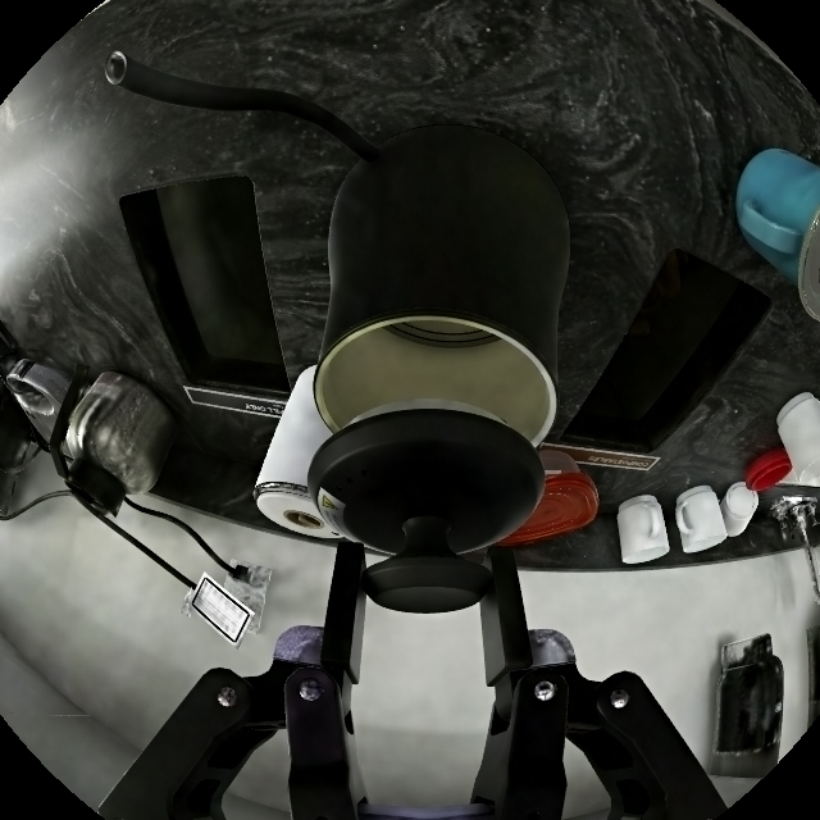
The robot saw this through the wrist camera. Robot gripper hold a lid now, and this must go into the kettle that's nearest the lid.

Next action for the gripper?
Swing the lid's rear end 5° to the left and 7° away from the viewer, pivoting on its leading end. Move the lid 19.4 mm toward the viewer. Then guide it straight in.
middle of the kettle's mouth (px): [433, 416]
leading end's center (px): [426, 470]
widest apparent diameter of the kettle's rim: 229 px
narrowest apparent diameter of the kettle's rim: 151 px
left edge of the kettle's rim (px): [321, 405]
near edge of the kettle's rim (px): [443, 321]
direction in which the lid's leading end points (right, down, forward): [0.02, -0.68, 0.73]
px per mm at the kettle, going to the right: 3.1
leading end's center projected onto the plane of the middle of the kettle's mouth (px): [428, 449]
